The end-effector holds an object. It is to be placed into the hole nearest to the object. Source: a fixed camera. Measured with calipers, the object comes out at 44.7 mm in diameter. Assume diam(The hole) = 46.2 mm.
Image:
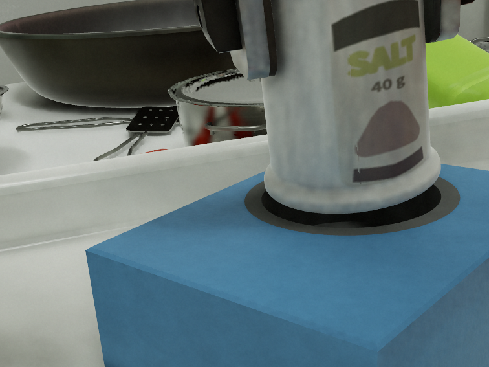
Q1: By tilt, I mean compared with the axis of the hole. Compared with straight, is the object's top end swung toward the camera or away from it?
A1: The top end is swung toward the camera.

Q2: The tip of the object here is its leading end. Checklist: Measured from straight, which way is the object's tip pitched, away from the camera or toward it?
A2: The tip is pitched 6° away from the camera.

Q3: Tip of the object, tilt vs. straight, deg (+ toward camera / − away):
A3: -6°

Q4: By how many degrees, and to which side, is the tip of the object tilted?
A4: 4° to the right

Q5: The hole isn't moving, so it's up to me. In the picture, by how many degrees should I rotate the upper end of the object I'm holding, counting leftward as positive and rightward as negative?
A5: -4°

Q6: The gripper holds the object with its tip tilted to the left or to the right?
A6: The tip is tilted to the right.
